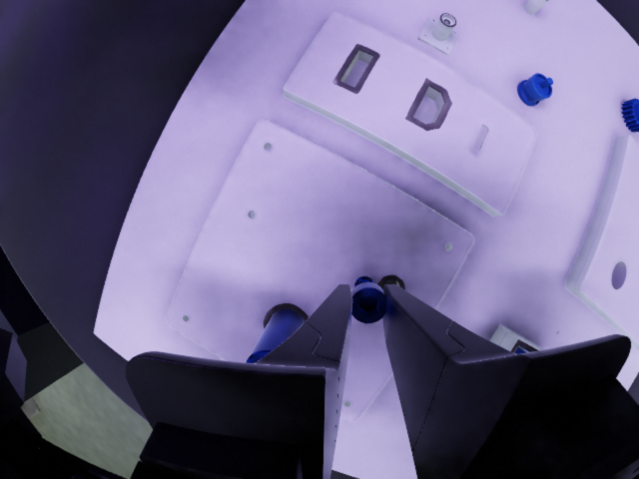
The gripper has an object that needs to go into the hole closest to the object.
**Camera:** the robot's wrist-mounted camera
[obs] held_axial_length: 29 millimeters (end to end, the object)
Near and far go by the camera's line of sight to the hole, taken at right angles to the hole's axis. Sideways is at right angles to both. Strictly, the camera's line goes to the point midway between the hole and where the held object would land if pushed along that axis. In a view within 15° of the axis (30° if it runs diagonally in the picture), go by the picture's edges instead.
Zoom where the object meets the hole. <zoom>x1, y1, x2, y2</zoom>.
<zoom>300, 220, 420, 340</zoom>
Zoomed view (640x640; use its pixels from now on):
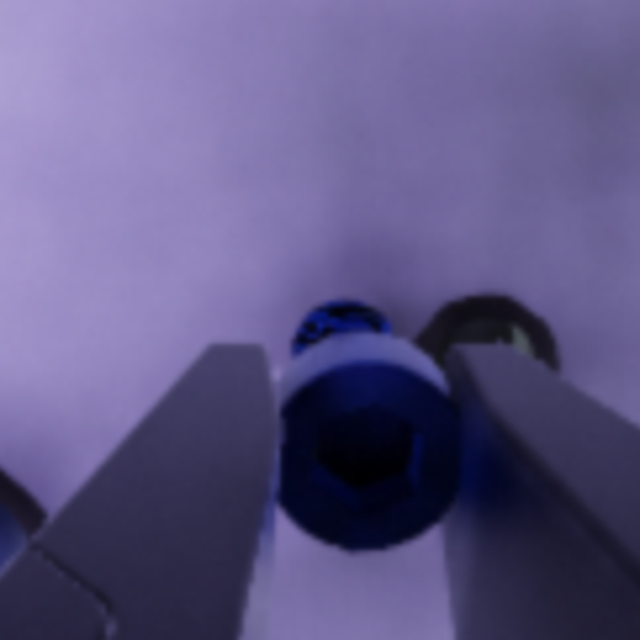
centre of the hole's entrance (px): (484, 370)
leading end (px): (344, 347)
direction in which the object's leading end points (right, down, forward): [0.10, -0.10, 0.99]
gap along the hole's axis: 3.0 mm
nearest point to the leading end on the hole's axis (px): (491, 380)
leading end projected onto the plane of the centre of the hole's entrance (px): (340, 338)

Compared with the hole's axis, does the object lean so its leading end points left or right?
right

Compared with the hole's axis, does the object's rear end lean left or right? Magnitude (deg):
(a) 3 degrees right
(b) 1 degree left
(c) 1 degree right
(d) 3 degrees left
d

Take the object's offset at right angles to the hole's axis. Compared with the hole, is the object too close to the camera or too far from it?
Too close

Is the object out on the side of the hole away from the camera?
No
